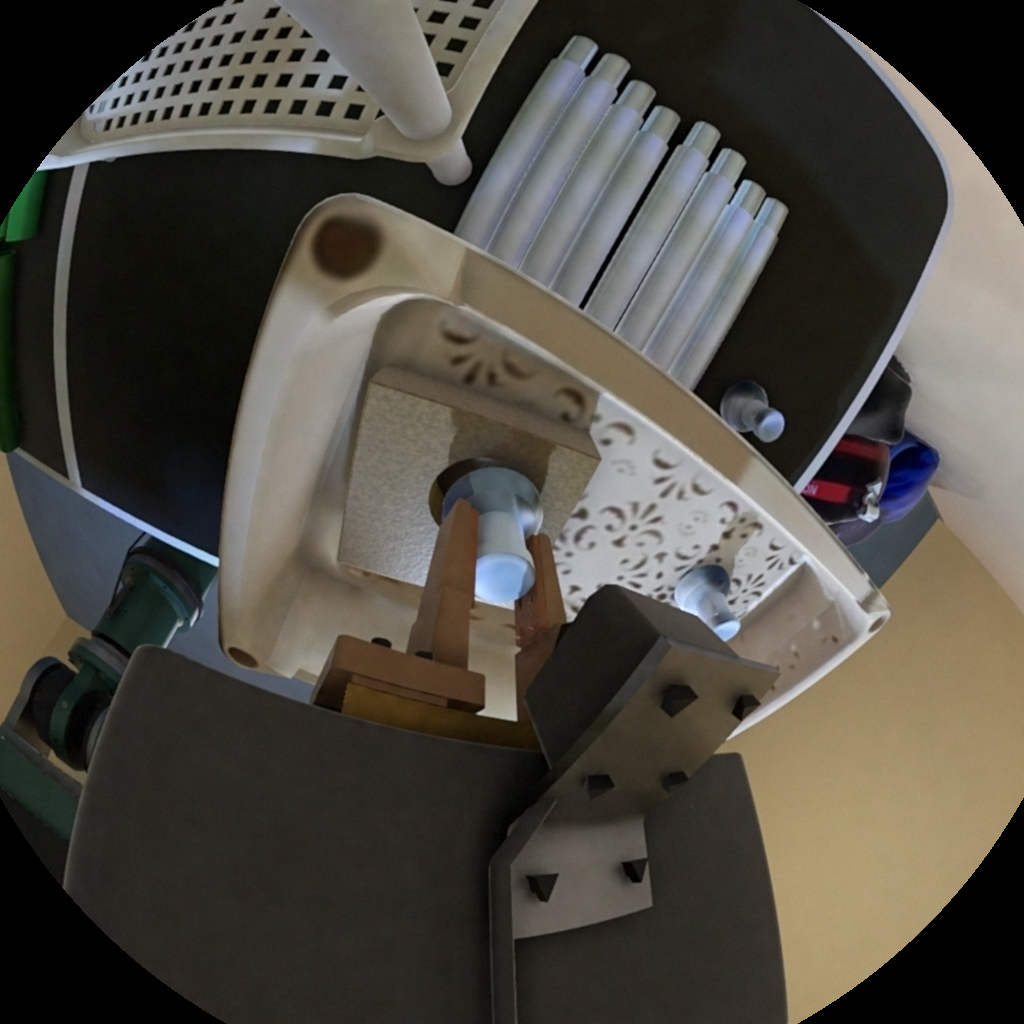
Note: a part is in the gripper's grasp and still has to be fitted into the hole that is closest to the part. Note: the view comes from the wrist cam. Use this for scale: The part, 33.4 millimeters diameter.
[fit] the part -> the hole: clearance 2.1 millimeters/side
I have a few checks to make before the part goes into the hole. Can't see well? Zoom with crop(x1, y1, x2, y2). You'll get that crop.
crop(340, 360, 600, 620)
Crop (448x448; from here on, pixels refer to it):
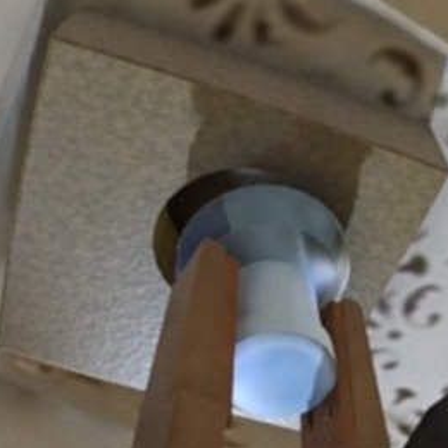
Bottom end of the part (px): (262, 260)
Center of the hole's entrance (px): (242, 249)
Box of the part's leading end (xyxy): [177, 185, 346, 325]
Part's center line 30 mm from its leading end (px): (274, 364)
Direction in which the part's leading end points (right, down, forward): [-0.11, -0.57, 0.82]
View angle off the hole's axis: 34°
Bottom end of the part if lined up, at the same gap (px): (240, 269)
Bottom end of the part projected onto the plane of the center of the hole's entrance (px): (262, 240)
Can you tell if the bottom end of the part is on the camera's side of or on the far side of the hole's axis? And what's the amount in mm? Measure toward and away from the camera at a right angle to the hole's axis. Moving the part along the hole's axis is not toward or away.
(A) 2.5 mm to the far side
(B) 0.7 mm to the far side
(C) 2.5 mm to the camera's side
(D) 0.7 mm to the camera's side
C
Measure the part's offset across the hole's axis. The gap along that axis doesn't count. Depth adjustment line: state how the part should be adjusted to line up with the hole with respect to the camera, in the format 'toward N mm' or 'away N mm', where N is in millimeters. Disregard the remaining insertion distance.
away 2.5 mm
